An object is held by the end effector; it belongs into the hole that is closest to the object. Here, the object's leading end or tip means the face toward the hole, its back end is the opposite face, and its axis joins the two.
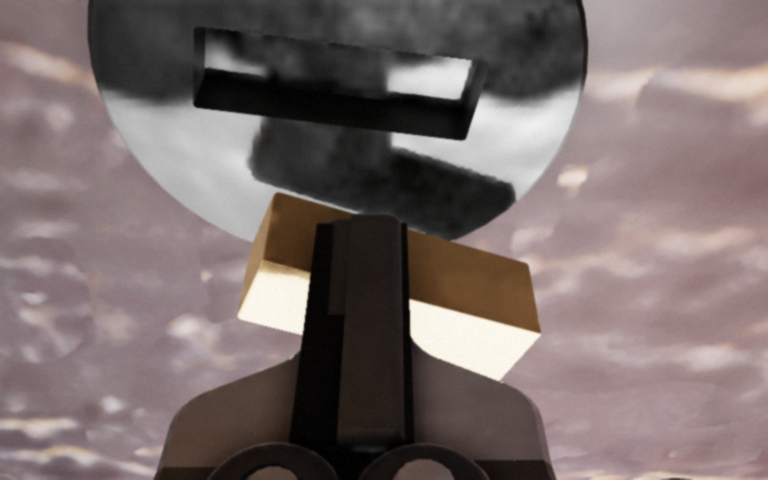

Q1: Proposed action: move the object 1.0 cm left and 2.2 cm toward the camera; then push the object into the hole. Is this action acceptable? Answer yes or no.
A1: No. Turn the object 14° counterclockwise, as seen from its back end. Then make that move, and guide it straight in.
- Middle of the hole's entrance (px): (337, 85)
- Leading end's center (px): (390, 255)
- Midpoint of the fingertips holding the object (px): (364, 275)
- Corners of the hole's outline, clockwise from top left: (189, 23), (490, 62), (471, 142), (193, 107)
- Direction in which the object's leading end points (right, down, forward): [0.01, -0.67, 0.74]
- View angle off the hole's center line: 32°
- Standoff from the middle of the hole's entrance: 1.3 cm
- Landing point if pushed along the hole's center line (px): (392, 203)
